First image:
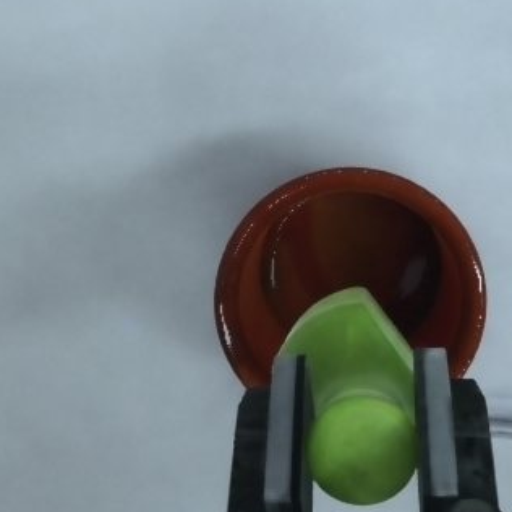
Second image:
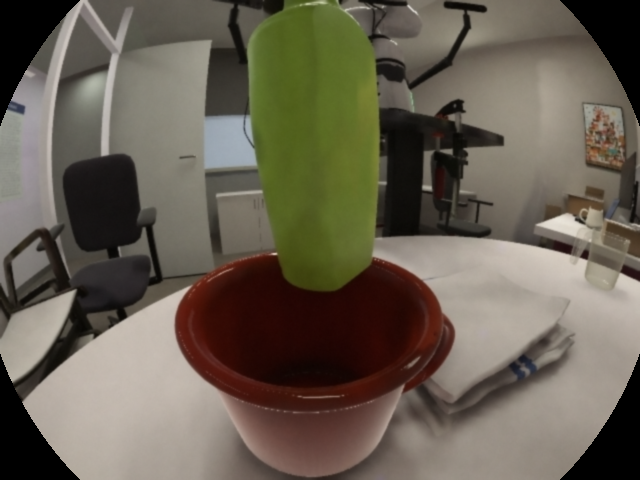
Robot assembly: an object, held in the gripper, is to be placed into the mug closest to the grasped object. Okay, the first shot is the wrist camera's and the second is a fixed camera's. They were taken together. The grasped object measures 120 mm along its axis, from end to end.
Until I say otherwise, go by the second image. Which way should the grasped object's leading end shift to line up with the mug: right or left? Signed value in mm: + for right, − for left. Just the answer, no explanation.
-7.4
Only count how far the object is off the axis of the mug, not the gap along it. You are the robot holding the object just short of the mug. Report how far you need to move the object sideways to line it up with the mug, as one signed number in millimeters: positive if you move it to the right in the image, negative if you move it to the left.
-7.4 mm
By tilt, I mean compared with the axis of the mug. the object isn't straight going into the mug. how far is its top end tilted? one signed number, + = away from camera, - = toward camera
-2°
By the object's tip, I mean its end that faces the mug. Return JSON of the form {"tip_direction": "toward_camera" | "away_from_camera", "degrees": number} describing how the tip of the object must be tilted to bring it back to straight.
{"tip_direction": "toward_camera", "degrees": 2}
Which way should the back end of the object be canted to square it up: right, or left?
It should be canted right.
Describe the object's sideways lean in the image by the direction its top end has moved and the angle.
Left, 4°
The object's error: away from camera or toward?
Away from the camera.
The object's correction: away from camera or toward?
Toward the camera.
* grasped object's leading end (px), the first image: (360, 337)
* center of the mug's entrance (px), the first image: (349, 308)
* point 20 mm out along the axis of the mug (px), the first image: (349, 321)
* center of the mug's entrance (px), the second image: (307, 290)
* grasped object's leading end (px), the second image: (329, 269)
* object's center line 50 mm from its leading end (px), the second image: (319, 122)
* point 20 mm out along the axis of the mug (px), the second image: (307, 234)
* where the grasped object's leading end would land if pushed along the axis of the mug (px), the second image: (328, 283)
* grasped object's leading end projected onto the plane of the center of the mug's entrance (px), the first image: (360, 333)
